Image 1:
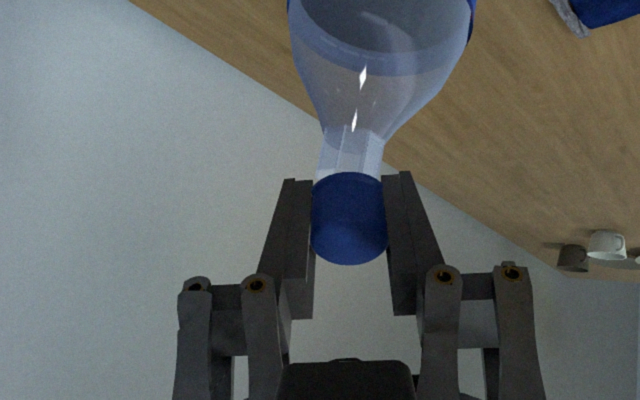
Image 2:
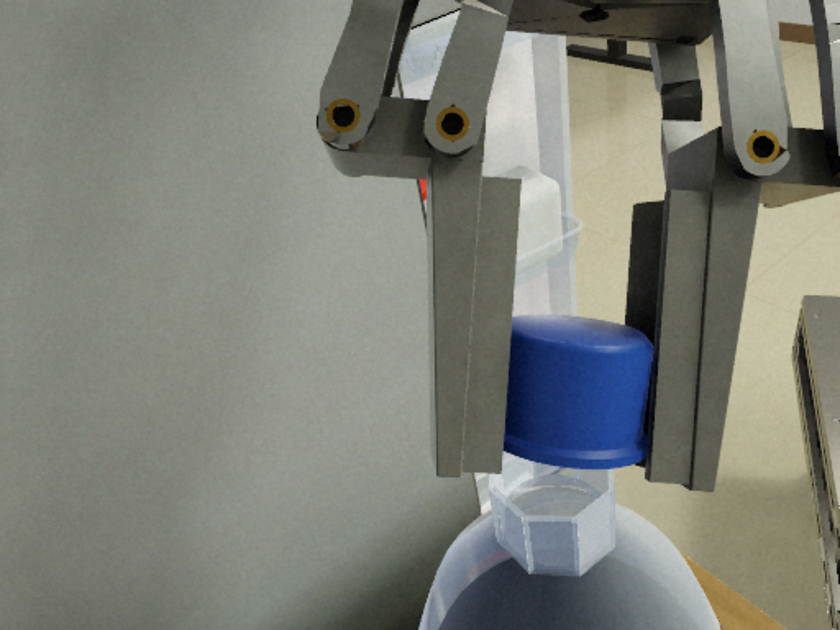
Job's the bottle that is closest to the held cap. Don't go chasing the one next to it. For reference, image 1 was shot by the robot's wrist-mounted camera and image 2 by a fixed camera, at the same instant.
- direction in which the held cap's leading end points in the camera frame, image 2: [-0.07, 0.98, 0.18]
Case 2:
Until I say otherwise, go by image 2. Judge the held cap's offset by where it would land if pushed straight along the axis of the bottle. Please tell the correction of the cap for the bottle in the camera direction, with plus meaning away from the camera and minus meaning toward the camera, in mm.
-1.0 mm
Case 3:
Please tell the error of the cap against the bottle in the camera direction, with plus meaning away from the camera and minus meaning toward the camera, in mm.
+1.0 mm
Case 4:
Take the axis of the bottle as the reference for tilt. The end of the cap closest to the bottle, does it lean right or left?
It leans left.
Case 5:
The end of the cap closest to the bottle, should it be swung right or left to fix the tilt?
It should be swung right.
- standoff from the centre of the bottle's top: 9.1 mm
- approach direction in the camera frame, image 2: [0.17, 0.78, 0.60]
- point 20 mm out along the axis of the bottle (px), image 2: [544, 403]
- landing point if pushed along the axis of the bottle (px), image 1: [352, 180]
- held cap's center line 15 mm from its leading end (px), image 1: [349, 229]
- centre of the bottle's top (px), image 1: [345, 180]
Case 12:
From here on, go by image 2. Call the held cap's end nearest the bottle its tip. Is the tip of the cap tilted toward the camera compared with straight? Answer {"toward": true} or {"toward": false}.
{"toward": true}
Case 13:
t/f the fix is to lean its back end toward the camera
true
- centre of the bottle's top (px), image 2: [550, 469]
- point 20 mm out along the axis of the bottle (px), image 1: [336, 225]
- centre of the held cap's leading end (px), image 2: [562, 436]
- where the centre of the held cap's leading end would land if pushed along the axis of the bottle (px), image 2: [564, 465]
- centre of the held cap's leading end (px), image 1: [348, 201]
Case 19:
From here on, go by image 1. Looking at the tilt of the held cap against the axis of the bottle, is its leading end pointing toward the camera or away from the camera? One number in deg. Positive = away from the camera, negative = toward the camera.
+29
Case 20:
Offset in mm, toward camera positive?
1.1 mm
